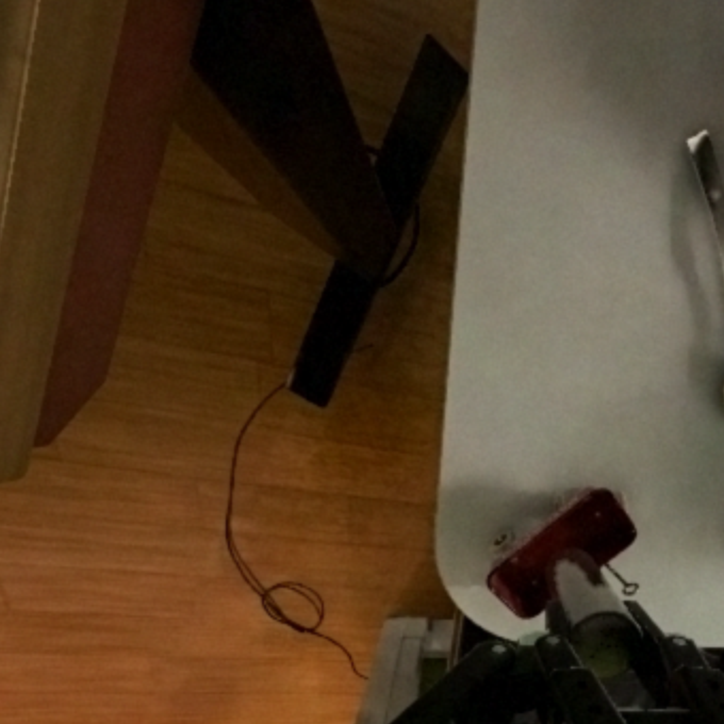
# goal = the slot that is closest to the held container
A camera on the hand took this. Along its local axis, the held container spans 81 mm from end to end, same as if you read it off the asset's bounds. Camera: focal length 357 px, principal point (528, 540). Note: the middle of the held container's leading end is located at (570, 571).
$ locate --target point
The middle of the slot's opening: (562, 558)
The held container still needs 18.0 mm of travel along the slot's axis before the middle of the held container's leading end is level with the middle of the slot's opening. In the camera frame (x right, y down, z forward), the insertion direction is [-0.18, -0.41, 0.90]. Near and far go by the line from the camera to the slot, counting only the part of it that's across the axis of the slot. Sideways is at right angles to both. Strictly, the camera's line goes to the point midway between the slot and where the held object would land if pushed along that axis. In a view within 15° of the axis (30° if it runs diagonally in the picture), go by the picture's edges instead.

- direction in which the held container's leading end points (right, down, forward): [-0.05, -0.28, 0.96]
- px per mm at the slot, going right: 1.5
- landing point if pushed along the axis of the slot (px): (562, 558)
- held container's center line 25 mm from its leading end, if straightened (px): (583, 594)
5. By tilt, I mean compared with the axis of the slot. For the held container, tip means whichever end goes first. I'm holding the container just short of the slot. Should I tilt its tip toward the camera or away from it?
Toward the camera.
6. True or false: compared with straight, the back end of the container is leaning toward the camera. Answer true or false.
true
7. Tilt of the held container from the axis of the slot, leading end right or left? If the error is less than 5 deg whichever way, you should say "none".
none
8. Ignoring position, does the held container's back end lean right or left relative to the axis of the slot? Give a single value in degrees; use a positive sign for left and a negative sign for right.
+2
